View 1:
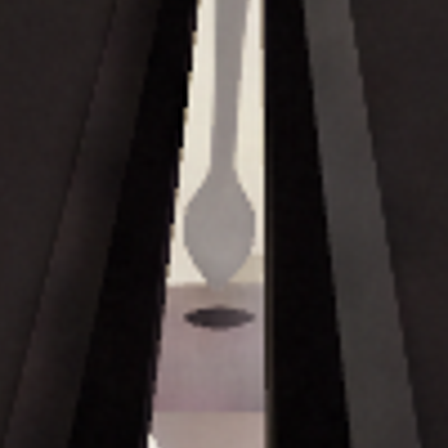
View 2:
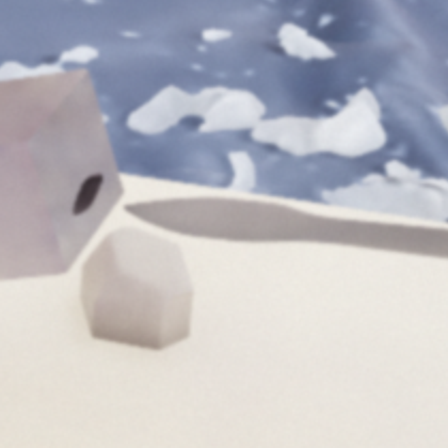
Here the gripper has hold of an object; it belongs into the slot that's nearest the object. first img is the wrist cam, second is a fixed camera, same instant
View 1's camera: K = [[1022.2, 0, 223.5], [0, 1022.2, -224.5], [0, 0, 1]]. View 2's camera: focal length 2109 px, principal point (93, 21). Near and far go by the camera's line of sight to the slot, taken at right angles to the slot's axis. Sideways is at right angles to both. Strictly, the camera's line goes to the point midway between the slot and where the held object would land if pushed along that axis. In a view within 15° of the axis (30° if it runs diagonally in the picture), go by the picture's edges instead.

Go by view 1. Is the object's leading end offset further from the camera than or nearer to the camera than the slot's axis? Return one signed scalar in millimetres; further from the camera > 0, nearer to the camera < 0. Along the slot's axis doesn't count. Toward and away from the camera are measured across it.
2
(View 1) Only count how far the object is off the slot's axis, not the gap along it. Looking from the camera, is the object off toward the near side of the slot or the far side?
Far side
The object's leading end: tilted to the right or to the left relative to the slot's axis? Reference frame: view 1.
left
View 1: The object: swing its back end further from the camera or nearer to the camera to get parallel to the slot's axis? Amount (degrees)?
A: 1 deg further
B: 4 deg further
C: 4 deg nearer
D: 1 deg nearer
C
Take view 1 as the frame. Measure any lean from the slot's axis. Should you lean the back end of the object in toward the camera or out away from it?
toward
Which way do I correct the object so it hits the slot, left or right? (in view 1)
left
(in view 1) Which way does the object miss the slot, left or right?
right
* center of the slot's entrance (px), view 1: (218, 318)
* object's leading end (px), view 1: (216, 289)
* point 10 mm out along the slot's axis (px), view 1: (204, 278)
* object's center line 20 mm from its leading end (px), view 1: (222, 172)
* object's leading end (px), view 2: (124, 206)
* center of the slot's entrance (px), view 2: (87, 193)
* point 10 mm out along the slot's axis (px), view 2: (188, 181)
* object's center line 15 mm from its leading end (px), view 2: (272, 225)
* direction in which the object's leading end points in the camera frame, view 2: [-0.87, -0.06, 0.49]
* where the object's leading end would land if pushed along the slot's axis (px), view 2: (92, 210)
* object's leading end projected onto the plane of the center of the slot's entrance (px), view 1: (220, 301)
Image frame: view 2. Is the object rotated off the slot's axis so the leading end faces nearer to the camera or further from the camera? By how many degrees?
5 deg further
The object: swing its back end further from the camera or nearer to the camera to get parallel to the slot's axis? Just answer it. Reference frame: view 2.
further
